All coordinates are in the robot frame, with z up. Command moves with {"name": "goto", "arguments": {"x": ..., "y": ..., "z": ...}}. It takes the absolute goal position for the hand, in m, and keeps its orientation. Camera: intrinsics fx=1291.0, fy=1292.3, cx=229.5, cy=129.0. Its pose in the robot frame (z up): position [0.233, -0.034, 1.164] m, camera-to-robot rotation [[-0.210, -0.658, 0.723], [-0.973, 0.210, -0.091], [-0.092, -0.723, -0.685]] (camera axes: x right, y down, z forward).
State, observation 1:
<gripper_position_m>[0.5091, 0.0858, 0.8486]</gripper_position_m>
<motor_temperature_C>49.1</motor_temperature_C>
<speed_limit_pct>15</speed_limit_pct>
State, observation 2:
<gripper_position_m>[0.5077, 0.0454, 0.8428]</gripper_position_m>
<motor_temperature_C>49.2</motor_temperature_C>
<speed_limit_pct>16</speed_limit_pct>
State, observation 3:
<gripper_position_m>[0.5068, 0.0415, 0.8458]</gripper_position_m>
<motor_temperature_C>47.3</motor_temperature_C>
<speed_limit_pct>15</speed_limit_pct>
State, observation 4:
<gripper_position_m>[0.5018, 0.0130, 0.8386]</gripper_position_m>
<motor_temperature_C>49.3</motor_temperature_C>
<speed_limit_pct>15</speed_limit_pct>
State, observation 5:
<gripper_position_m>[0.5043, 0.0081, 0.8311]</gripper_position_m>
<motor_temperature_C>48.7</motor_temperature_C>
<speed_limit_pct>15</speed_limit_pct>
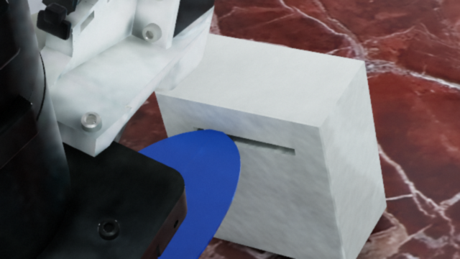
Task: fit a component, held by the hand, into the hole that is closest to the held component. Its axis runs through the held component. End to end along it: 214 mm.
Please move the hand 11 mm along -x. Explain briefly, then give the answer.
Now at [0.5043, 0.0081, 0.8311]
Move by [-0.0110, 0.0000, 0.0000]
x: 0.5043 - 0.0110 = 0.4933
y: 0.0081 + 0.0000 = 0.0081
z: 0.8311 + 0.0000 = 0.8311
Answer: {"name": "goto", "arguments": {"x": 0.4933, "y": 0.0081, "z": 0.8311}}
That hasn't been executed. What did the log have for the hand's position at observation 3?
[0.5068, 0.0415, 0.8458]
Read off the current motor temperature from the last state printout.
48.7 C
